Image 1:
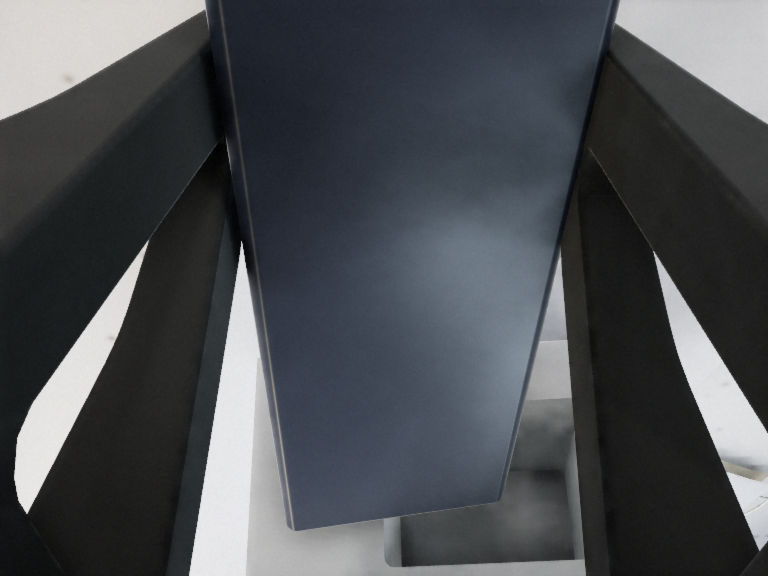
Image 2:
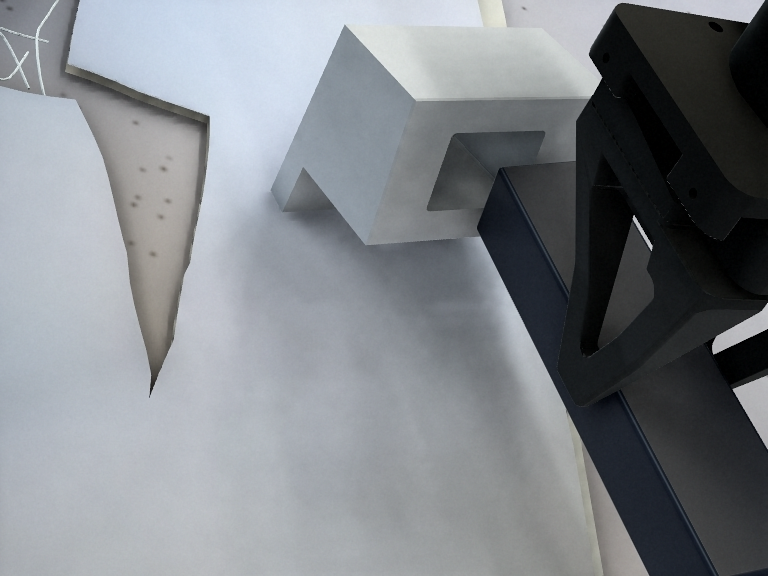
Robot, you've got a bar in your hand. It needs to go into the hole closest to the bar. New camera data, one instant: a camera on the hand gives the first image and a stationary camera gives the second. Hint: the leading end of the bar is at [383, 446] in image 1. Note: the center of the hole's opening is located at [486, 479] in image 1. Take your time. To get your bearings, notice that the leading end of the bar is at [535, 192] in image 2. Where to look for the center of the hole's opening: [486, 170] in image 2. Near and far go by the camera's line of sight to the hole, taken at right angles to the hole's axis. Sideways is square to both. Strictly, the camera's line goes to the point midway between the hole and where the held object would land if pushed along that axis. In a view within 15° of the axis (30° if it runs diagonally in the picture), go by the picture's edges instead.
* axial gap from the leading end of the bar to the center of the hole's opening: 6.2 mm

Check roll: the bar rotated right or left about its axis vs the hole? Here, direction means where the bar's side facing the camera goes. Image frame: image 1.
right

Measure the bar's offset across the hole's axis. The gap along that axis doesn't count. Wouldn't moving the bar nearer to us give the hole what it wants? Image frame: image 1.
Yes

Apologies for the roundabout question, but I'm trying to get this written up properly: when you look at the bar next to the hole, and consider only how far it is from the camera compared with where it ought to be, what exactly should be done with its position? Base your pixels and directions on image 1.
Move it closer to the camera
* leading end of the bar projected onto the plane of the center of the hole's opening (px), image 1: [387, 458]
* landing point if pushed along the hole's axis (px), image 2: [525, 181]
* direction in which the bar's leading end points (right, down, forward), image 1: [-0.01, 0.65, 0.76]
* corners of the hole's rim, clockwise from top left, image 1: [381, 408], [581, 397], [603, 558], [384, 567]
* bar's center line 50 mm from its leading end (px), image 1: [388, 238]
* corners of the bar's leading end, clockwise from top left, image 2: [497, 165], [598, 156], [571, 218], [474, 227]
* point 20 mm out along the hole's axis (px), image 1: [487, 438]

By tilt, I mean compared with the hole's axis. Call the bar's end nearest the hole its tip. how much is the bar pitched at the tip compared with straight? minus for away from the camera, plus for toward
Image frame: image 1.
+10°

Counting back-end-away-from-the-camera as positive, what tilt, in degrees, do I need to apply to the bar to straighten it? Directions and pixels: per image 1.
-10 degrees

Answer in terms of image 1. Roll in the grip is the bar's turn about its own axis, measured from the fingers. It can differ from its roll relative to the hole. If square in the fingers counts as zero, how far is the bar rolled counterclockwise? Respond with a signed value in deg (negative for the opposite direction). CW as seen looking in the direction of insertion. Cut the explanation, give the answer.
+11
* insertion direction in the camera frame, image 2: [-0.47, -0.60, 0.64]

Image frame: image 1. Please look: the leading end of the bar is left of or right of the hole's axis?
left

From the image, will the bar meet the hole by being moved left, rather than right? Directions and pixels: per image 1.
No
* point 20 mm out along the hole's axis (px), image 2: [521, 208]

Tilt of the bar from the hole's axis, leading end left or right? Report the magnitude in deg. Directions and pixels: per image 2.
right, 12 deg

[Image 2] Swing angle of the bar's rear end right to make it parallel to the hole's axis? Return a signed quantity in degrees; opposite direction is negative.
+12
